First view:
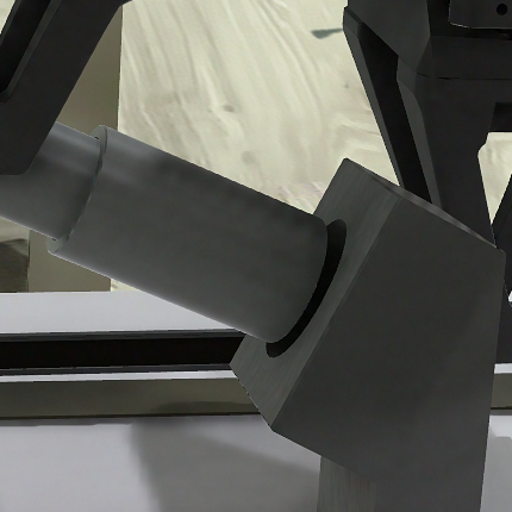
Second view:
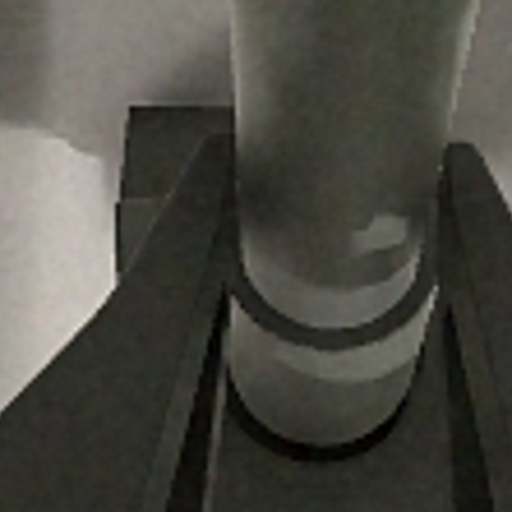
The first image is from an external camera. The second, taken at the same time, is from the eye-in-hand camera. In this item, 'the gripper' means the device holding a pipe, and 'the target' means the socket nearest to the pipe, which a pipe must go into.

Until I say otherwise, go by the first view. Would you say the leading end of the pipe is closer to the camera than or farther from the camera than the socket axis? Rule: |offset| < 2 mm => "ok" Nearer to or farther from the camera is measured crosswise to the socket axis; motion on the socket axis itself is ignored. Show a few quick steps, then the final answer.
The first view: leading end at [294, 280], socket at [305, 288]
The second view: leading end at [321, 346], socket at [317, 348]
Let g be the gap along the axis, d the offset away from the first view's camera, and s the offset downward in the first view
s ≈ -0.4 mm
In the first view it looks 2.6 mm out along the axis: 0.97 g + 0.26 d = 2.6
In the second view it looks 0.4 mm across the axis (right is positive): 0.72 d - 0.69 s = 0.4
Solving: g = 2.6 mm, d = 0.2 mm
Answer: ok
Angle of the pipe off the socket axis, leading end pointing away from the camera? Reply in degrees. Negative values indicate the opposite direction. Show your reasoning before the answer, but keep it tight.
If it were straight, the pipe would be seen about 75° from end-on
It's seen about 71° from end-on
Its back end leans 75 - 71 = 4° closer to the camera, so its leading end points farther from the camera
Answer: 4
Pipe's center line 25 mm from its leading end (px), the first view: [182, 233]
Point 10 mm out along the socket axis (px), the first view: [262, 265]
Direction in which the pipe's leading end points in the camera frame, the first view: [0.88, 0.37, 0.31]
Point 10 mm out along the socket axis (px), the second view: [326, 333]
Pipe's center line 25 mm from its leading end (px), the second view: [326, 294]
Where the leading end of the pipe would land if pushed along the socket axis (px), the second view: [319, 350]
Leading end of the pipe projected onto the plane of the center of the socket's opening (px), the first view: [306, 286]
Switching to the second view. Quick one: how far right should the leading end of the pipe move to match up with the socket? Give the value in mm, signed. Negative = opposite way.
-0.3
